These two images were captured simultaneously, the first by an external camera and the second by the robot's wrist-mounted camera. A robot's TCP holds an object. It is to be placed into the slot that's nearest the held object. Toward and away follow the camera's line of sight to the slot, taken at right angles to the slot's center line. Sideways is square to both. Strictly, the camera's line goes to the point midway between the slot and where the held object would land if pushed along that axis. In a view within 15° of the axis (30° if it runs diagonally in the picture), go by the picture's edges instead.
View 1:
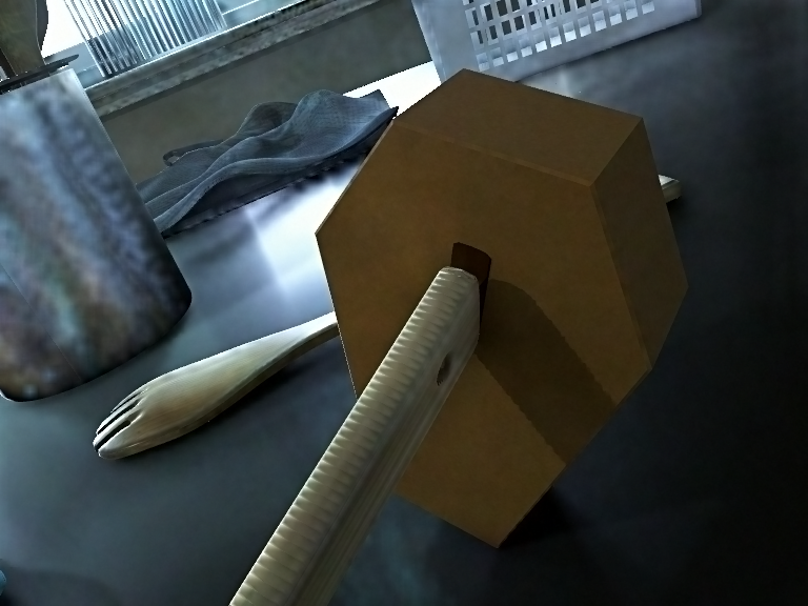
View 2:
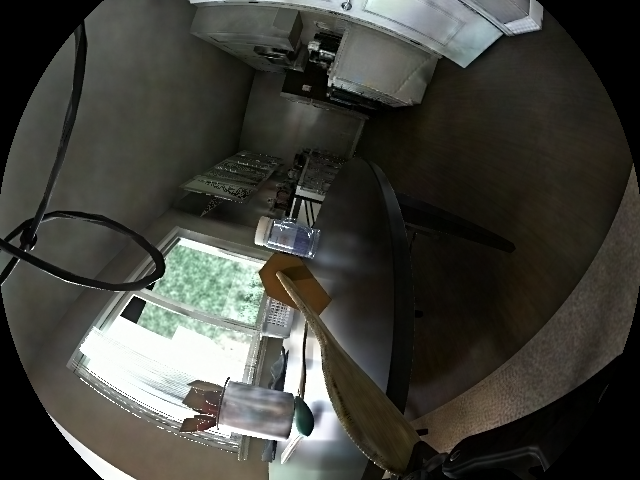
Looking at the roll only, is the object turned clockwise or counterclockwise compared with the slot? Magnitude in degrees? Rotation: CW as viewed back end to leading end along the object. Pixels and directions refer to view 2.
1 degree counterclockwise
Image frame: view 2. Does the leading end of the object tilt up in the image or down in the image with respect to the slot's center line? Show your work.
Leading end at (282, 276)
50 mm back along its center line: (289, 287)
If it were straight, that would be at (282, 281)
The difference has a component of 6.0 px down in the image
At about 0.75 px/mm, that's 6.0 / 0.75 = 8.0 mm
Its back end leans asin(8.0 / 50) = 9° that way, so its leading end points up in the image
=> Up
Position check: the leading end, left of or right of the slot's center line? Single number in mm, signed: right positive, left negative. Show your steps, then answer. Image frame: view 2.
Leading end at (282, 276), slot at (283, 277)
Gap along the axis ≈ 2.6 mm
Pushed straight in, it lands at (282, 275)
Its miss has a component of 0.2 px left
Scale that way ≈ 0.65 px/mm
Offset = 0.2 / 0.65 = 0.3 mm
=> -0.3
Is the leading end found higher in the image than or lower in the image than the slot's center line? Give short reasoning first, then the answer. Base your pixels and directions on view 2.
Leading end at (282, 276), slot at (283, 277)
Gap along the axis ≈ 2.6 mm
Pushed straight in, it lands at (282, 275)
Its miss has a component of 1.2 px up in the image
Scale that way ≈ 0.65 px/mm
Offset = 1.2 / 0.65 = 1.8 mm
=> Higher
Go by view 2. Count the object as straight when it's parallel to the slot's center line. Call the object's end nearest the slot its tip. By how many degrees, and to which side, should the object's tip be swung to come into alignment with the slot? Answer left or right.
11 degrees, right
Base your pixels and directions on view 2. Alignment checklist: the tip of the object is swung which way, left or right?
left
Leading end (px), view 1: (466, 299)
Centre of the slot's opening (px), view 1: (465, 296)
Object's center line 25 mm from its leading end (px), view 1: (404, 395)
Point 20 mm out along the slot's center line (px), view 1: (418, 353)
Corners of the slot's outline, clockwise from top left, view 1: (453, 239), (492, 254), (477, 347), (442, 332)
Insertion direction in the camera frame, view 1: [0.51, -0.55, 0.67]
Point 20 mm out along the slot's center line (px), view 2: (282, 279)
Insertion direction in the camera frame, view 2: [-0.14, 0.02, 0.99]
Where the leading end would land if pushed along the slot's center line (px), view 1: (471, 292)
